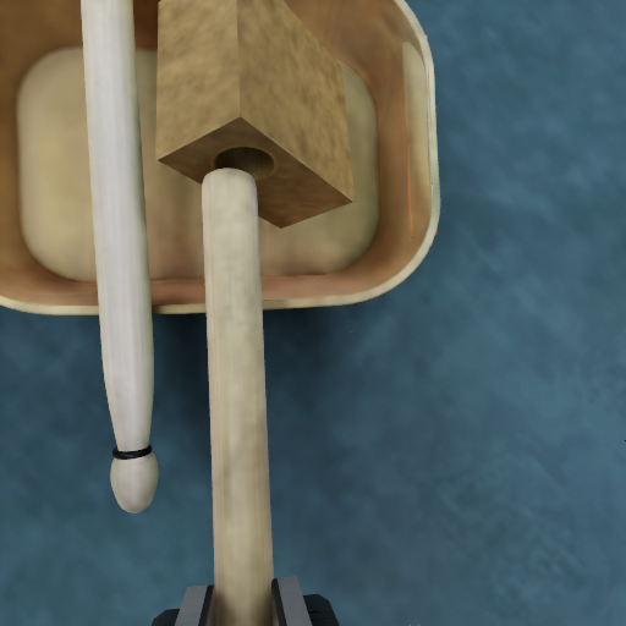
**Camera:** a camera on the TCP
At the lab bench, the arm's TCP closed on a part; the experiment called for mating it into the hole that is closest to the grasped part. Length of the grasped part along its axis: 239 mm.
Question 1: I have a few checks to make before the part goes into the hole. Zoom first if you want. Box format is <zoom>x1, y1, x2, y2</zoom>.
<zoom>110, 80, 410, 380</zoom>
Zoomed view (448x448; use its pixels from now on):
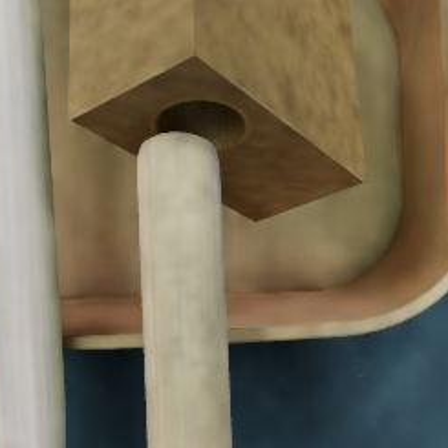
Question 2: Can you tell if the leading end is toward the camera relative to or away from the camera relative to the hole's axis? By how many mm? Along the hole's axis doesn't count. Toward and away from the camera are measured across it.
Toward, 0.3 mm
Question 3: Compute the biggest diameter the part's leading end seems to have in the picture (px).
73 px
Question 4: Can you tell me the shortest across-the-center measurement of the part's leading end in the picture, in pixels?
30 px
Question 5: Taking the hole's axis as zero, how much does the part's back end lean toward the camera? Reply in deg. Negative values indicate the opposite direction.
-8
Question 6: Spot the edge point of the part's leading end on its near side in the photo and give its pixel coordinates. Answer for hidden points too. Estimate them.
[176, 125]
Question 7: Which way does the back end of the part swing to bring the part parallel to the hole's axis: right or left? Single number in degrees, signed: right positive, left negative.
0
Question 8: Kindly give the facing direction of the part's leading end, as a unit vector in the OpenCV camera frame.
[-0.05, -0.99, 0.16]
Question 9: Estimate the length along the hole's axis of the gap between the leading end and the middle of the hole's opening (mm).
3.4 mm
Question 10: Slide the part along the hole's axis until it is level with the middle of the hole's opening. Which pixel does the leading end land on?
[177, 126]
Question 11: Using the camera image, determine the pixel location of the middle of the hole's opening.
[200, 127]
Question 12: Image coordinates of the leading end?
[177, 141]
